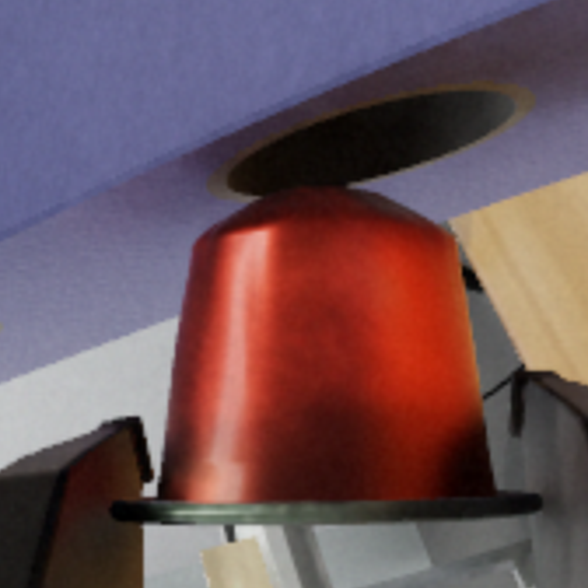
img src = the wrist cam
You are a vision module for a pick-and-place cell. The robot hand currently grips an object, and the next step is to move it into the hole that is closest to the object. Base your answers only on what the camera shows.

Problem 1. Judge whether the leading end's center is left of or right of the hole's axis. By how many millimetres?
5.8 mm left
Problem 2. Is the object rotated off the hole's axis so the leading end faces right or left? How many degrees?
13.8 degrees right
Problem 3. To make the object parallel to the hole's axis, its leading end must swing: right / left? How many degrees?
13.8 degrees left
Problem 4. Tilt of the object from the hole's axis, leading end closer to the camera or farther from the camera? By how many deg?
2.1 degrees farther
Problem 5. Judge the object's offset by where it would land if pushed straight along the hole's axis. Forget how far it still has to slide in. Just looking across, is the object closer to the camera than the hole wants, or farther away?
closer
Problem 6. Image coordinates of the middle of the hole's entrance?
[372, 146]
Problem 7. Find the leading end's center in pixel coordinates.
[320, 200]
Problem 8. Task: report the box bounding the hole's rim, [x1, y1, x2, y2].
[226, 90, 516, 195]
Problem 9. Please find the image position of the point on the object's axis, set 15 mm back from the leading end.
[324, 371]
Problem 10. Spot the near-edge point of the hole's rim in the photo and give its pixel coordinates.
[365, 107]
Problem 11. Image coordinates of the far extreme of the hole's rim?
[377, 177]
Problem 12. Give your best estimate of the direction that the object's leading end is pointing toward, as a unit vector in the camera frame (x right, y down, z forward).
[-0.02, -1.00, 0.00]
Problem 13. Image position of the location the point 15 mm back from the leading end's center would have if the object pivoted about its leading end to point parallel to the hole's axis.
[366, 365]
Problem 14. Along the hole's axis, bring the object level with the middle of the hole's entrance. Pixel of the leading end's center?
[306, 151]
